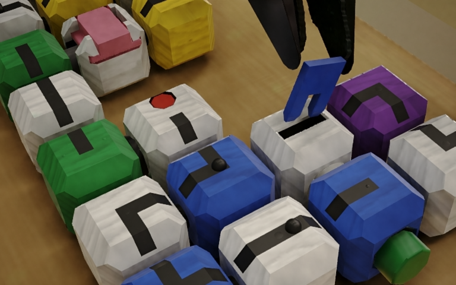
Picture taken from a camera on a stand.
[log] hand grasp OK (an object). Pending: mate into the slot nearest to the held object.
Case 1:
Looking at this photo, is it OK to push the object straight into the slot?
Not yet. Swing the object's rear end 18° to the left and 9° toward the viewer, pivoting on its bottom. Turn it 2° clockwise, as seen from its rear end. Shift the object 0.5 mm to the right. Then slide it straight in.
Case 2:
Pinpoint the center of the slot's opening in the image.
[302, 124]
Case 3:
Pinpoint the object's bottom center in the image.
[300, 118]
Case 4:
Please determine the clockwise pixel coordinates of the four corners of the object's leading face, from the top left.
[281, 119], [315, 113], [319, 116], [285, 123]
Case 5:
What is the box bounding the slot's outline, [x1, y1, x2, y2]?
[278, 112, 326, 137]
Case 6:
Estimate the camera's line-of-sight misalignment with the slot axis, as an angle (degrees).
46
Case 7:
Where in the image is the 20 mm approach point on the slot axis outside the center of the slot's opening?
[304, 77]
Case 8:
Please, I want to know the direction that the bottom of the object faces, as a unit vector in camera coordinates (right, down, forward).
[-0.27, 0.75, 0.60]
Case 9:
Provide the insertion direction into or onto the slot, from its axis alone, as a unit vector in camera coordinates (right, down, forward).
[0.05, 0.71, 0.71]
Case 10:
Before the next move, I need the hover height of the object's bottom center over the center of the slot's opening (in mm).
3.2
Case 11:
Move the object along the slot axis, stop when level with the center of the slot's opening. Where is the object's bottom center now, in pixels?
[300, 125]
